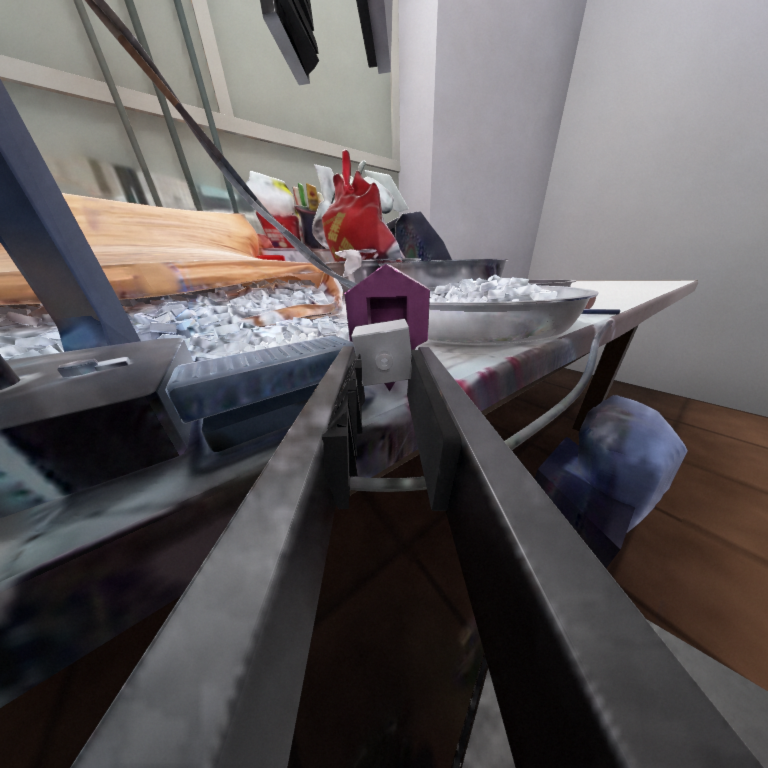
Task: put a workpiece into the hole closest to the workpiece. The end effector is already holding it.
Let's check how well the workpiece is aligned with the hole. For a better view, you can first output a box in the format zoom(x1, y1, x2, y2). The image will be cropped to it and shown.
zoom(330, 260, 450, 380)
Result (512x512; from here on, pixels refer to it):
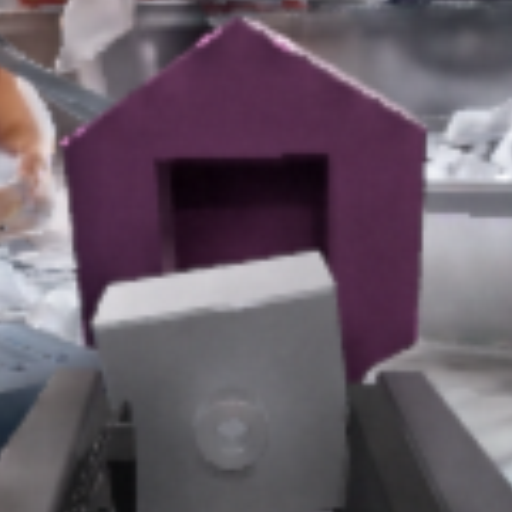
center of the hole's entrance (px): (243, 246)
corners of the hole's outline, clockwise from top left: (154, 159), (327, 154), (327, 328), (166, 330)
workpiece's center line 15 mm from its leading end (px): (232, 430)
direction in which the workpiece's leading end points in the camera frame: [-0.02, -0.46, 0.89]
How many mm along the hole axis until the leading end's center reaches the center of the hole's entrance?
Hard to tell when looking along the axis: about 32 to 45 mm. A side view would help.
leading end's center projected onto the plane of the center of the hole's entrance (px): (262, 282)
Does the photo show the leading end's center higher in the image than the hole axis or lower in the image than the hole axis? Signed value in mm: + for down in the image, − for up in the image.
4.2
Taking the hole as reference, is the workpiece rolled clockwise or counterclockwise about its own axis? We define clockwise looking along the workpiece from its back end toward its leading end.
counterclockwise
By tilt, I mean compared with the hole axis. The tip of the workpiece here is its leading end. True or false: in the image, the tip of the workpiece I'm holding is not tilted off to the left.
False
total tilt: 7°
